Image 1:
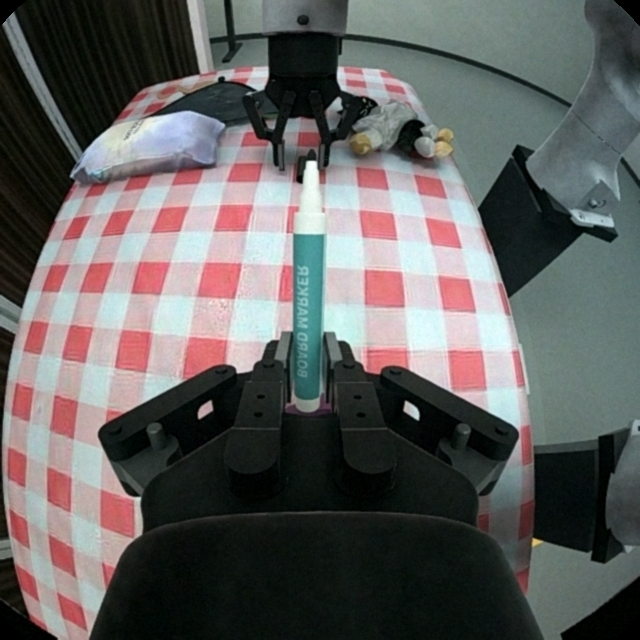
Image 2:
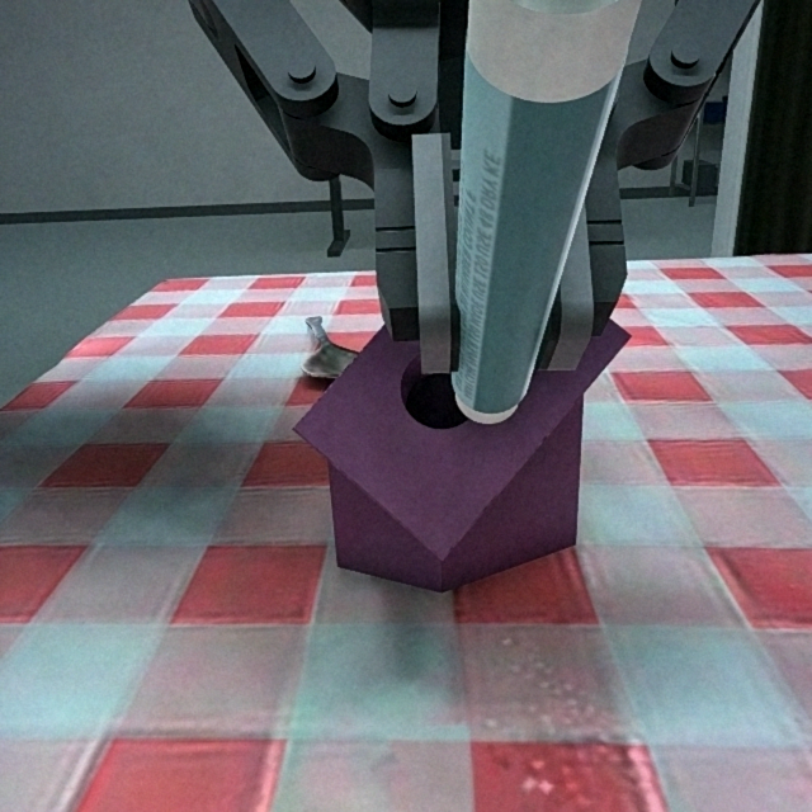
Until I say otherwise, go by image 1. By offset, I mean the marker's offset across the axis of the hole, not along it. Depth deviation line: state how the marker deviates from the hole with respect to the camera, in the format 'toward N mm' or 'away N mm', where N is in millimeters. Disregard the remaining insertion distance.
away 2.1 mm
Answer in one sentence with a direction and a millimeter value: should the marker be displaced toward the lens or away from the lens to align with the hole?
It should be displaced 2.1 mm toward the lens.
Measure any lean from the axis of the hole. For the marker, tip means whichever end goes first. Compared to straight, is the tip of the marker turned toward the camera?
No
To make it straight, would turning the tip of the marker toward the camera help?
Yes
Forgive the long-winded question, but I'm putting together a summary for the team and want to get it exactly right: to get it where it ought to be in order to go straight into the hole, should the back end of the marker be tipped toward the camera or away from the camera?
Away
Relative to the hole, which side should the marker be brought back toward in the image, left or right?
Right
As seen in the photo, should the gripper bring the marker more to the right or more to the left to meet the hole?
It should bring it more to the right.
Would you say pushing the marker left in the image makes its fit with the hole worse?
Yes
